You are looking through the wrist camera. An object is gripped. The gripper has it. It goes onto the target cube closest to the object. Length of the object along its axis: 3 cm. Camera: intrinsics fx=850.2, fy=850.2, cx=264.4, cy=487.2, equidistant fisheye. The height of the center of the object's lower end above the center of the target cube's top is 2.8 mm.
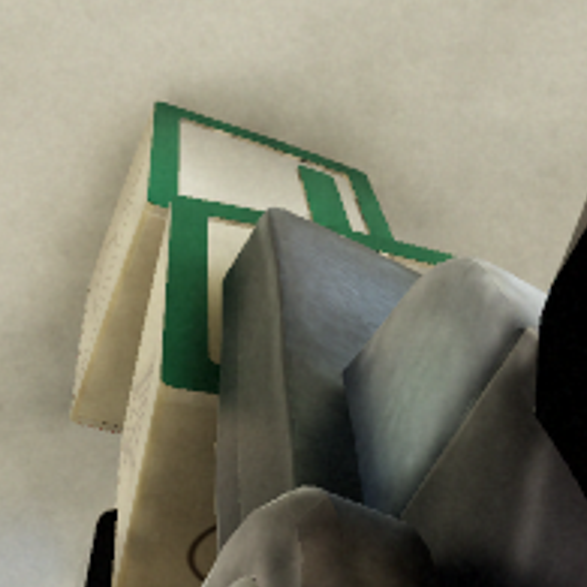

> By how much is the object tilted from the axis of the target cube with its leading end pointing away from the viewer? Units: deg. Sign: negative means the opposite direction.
2
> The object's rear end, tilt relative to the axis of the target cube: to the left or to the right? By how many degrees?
left, 1 degree
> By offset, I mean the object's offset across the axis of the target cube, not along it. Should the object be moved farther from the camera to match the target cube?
Yes
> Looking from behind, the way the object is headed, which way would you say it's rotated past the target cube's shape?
Counterclockwise.
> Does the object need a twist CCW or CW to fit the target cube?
It needs an 8° twist CW.
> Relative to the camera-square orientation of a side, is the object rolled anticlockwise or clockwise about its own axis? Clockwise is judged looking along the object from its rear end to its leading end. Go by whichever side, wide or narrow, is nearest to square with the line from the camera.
clockwise
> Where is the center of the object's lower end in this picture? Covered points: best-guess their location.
(284, 347)
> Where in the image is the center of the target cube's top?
(233, 357)
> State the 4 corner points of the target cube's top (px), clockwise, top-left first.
(146, 201), (416, 289), (300, 478), (67, 422)
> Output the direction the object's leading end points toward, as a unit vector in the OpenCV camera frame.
[-0.06, -0.70, 0.72]
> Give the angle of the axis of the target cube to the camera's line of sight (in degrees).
37 degrees
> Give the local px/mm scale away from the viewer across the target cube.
7.3
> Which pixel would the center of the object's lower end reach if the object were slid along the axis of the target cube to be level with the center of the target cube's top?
(281, 331)
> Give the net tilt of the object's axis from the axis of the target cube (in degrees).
2 degrees
